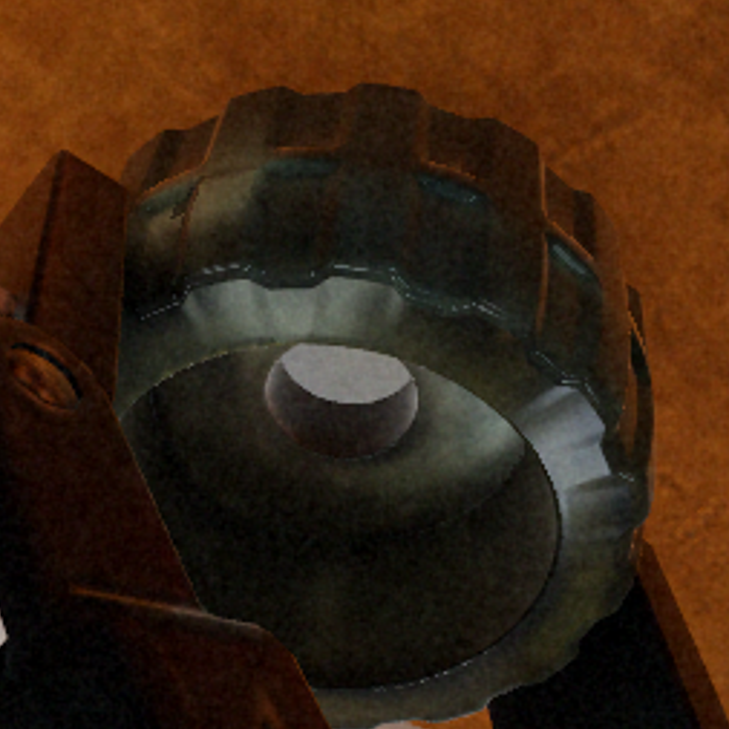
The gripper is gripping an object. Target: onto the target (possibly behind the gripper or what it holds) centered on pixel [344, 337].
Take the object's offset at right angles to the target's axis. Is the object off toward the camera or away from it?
toward
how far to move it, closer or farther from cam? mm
farther, 2.8 mm
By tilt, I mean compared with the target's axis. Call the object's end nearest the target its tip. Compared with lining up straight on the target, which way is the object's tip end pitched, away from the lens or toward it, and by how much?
Toward the lens, 8.0°
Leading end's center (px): x=349, y=341
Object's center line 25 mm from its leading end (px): x=325, y=501
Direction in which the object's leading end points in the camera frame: [0.14, -0.47, 0.87]
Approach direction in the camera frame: [0.13, -0.34, 0.93]
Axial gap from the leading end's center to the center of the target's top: 5.9 mm
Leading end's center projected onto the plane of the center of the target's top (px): x=353, y=315
